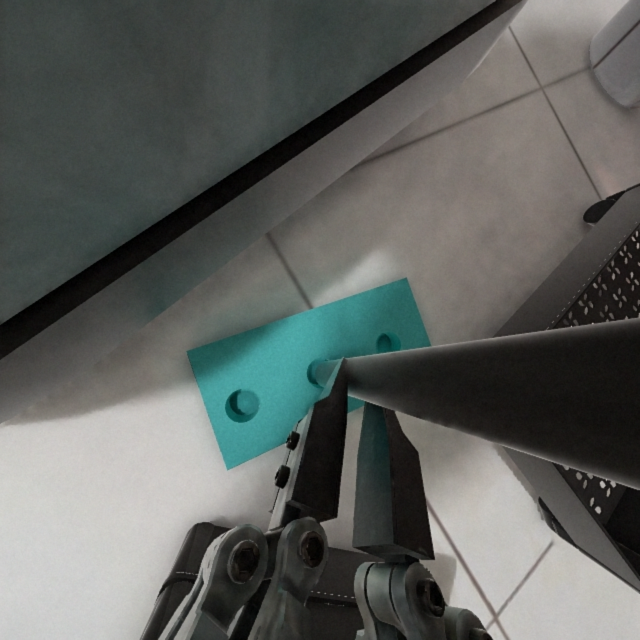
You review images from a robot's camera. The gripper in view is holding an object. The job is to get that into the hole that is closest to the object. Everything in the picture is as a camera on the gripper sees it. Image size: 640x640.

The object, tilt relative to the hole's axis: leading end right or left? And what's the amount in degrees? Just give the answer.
1° left

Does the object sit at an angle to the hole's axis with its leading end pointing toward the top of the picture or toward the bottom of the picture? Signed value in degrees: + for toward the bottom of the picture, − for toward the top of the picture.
7

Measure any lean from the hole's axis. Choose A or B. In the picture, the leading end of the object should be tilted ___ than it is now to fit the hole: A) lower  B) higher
B

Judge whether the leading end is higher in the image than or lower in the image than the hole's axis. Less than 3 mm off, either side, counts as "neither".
neither

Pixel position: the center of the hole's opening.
(321,372)

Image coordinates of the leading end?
(327,374)

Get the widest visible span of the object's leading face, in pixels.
27

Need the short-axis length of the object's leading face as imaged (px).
25

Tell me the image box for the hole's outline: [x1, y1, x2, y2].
[306, 357, 336, 388]

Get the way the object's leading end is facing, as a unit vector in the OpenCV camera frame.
[-0.23, 0.22, 0.95]

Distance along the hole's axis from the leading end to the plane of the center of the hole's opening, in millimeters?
Unclear from this far: roughly 1 to 19 mm. A closer look would help.

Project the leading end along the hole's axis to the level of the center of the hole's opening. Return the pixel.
(325,373)

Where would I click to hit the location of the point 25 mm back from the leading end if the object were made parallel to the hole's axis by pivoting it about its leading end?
(337,380)

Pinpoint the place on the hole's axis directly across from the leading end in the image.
(323,374)
